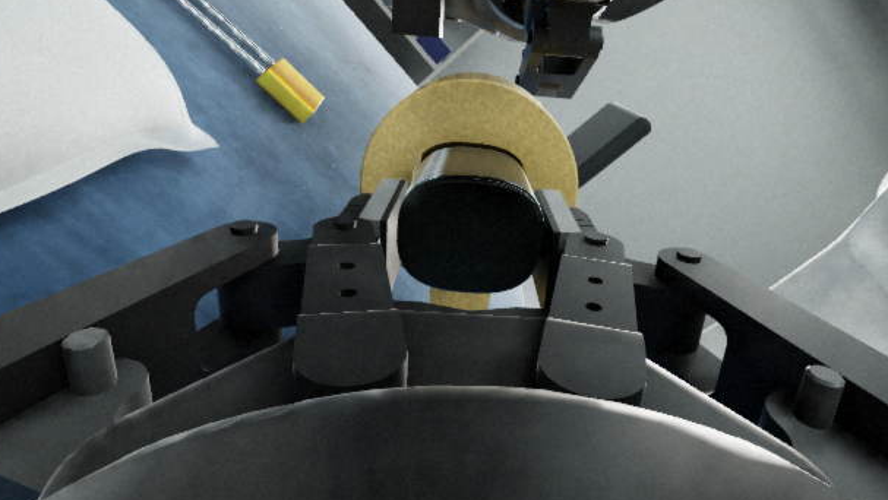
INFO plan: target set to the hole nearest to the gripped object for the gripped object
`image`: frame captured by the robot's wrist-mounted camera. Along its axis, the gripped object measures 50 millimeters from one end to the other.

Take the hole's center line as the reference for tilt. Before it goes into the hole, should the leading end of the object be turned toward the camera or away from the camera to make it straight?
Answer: toward
